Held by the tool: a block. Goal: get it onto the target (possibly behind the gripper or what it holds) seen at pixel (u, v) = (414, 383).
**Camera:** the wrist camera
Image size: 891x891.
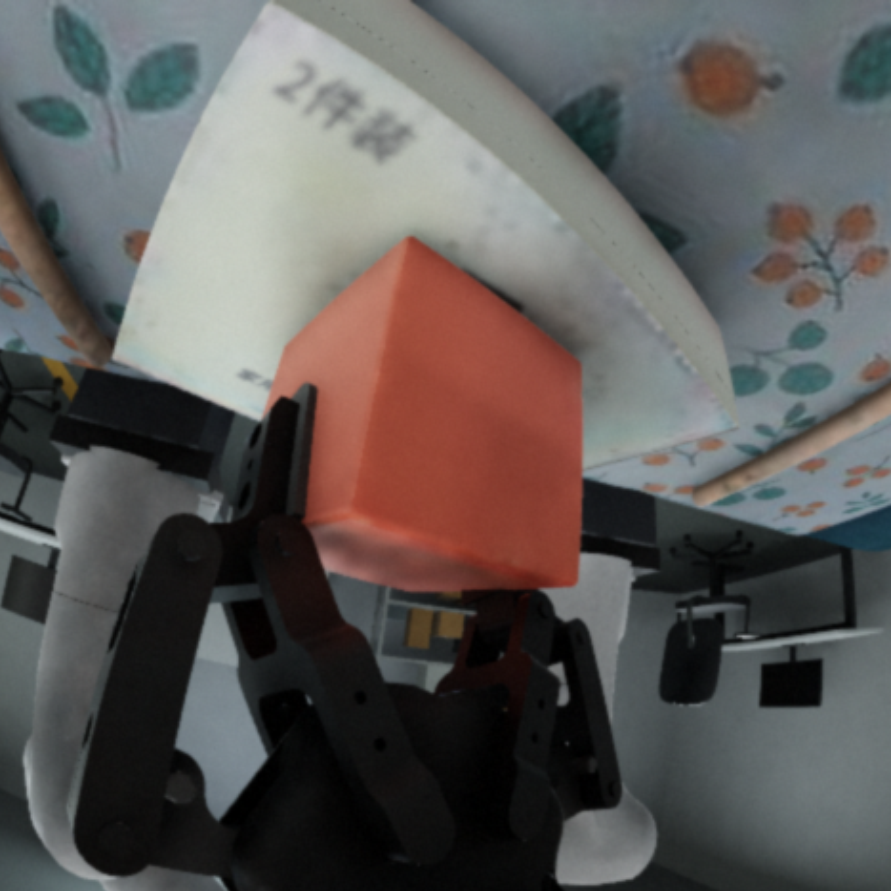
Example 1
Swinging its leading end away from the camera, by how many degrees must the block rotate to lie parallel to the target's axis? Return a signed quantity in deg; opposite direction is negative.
0
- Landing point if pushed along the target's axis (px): [427, 346]
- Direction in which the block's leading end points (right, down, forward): [0.15, -0.91, 0.38]
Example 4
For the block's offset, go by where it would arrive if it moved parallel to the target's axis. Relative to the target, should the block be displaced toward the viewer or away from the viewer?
Away from the viewer
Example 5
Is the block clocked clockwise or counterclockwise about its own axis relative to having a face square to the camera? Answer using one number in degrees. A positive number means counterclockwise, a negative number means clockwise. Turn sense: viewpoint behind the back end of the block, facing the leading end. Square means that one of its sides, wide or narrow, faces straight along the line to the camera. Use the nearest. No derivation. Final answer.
-35
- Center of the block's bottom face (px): [427, 349]
